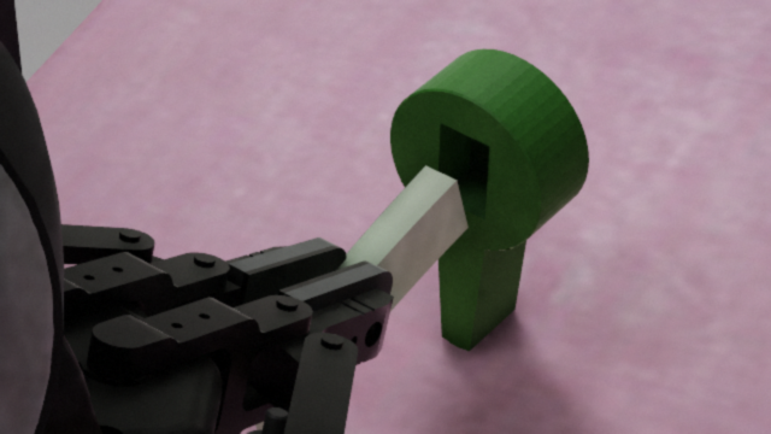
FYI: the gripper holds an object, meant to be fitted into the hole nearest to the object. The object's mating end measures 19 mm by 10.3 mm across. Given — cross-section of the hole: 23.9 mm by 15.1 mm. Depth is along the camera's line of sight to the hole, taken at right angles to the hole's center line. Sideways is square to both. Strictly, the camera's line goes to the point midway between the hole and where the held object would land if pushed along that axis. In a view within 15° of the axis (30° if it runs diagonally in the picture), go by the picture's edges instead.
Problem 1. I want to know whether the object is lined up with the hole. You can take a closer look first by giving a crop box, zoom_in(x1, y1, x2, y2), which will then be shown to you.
zoom_in(290, 60, 560, 330)
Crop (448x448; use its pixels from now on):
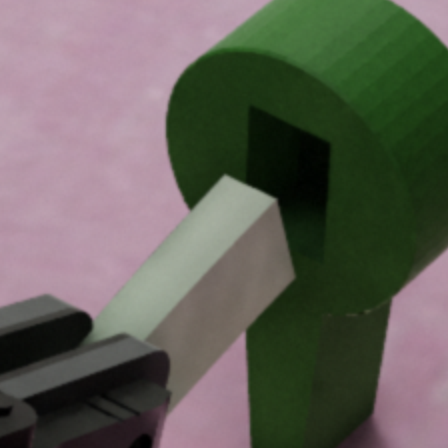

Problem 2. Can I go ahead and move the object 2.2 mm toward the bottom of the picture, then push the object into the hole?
No. That move goes the wrong way. Swing the object's rear end 8.5° toward the top of the picture and 12.9° toward the viewer, pivoting on its leading end. Roll it 2.2° clockwise, as seen from its rear end. Shift the object 2.2 mm toward the top of the picture. Then push it straight in.

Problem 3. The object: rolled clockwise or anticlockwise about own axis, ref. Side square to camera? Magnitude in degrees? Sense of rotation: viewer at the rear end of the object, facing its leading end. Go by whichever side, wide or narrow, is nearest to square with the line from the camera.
anticlockwise, 31.5°

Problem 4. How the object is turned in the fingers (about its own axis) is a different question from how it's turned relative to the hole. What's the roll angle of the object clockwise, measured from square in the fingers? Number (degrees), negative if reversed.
+1.0

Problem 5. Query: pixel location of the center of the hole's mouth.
(286, 185)

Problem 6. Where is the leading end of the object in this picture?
(260, 226)

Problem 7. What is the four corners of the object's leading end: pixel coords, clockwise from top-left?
(224, 174), (276, 198), (295, 277), (244, 253)

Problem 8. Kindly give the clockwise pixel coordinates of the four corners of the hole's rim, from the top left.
(249, 104), (330, 143), (323, 265), (244, 225)

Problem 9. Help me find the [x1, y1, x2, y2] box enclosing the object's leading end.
[224, 174, 295, 277]

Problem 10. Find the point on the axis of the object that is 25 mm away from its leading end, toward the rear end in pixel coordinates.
(162, 341)

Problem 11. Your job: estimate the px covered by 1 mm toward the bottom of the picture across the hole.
6.6

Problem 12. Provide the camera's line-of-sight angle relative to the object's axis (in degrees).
63.8°

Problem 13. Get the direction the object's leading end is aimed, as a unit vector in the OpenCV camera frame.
[0.59, -0.69, 0.42]
